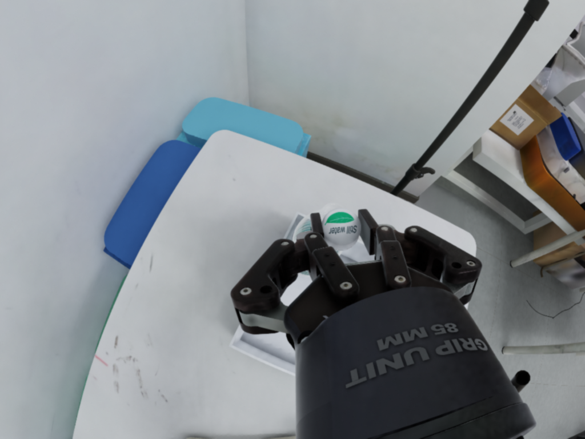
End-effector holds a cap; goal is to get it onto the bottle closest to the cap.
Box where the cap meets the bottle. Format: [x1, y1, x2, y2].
[270, 160, 390, 280]
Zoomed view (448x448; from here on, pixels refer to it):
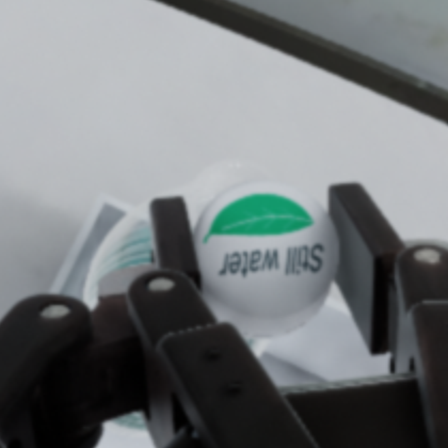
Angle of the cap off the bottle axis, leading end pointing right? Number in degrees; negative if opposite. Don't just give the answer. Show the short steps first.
Leading end at x=259, y=269
10 mm back along its center line: x=264, y=254
If it were straight, that would be at x=271, y=254
The difference has a component of 7.4 px left
At about 4.46 px/mm, that's 7.4 / 4.46 = 1.7 mm
Its back end leans asin(1.7 / 10) = 10° that way, so its leading end points right
Answer: 10
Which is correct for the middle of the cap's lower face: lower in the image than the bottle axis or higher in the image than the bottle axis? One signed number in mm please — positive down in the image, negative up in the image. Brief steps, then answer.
Leading end at x=259, y=269, bottle at x=240, y=206
Gap along the axis ≈ 8.2 mm
Pushed straight on, it lands at x=250, y=280
Its miss has a component of 73.9 px down in the image
Scale that way ≈ 4.01 px/mm
Offset = 73.9 / 4.01 = 18.4 mm
Answer: 18.4
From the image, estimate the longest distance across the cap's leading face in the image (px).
144 px
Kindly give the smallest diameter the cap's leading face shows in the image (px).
136 px
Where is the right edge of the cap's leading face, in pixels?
x=331, y=267
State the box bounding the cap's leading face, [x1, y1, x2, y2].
[187, 202, 331, 340]
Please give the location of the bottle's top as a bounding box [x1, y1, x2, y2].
[187, 158, 290, 257]
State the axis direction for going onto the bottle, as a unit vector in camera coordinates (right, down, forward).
[-0.09, 0.36, 0.93]
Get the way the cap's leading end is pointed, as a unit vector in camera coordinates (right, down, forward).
[0.08, 0.37, 0.93]
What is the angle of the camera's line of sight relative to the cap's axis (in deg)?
19°
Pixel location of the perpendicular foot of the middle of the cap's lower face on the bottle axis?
x=248, y=193
